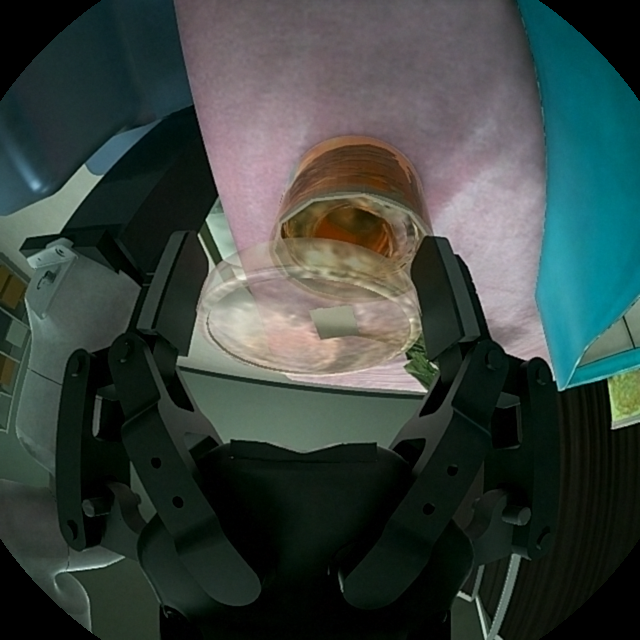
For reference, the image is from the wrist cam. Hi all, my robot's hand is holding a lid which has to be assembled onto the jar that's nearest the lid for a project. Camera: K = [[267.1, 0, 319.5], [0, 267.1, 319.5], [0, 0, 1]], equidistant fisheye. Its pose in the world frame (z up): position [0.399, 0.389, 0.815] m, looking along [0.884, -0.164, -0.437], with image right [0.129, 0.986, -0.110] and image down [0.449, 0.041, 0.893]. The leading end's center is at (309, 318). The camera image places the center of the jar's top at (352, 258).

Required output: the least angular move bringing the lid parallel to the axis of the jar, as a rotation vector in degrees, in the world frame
[6, 3, 0]
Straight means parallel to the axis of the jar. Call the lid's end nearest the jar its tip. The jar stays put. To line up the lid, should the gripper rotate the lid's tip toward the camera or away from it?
Rotate the tip 4° toward the camera.
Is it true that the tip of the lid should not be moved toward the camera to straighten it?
No
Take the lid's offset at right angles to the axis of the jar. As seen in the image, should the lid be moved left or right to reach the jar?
Right
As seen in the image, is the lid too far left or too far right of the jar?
Too far left
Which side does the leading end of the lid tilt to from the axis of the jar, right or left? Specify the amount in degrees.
6 deg left
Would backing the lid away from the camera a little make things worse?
No
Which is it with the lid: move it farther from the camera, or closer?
Move it farther from the camera, 5.3 mm.
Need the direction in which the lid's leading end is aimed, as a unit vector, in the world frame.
[0.05, -0.11, -0.99]
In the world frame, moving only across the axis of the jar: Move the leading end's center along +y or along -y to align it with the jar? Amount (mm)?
15.6 mm +y
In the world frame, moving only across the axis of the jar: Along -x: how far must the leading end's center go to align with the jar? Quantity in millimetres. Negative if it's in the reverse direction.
-7.7
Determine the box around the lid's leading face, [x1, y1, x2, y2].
[201, 238, 417, 358]
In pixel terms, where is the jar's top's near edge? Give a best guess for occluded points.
(363, 194)
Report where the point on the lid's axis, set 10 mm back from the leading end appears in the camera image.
(308, 340)
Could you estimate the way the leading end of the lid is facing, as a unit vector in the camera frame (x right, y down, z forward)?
[0.01, -0.87, 0.50]
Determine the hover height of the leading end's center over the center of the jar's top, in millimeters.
38.2
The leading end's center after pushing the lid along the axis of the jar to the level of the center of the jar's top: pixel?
(319, 248)
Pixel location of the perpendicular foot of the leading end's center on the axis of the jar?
(347, 327)
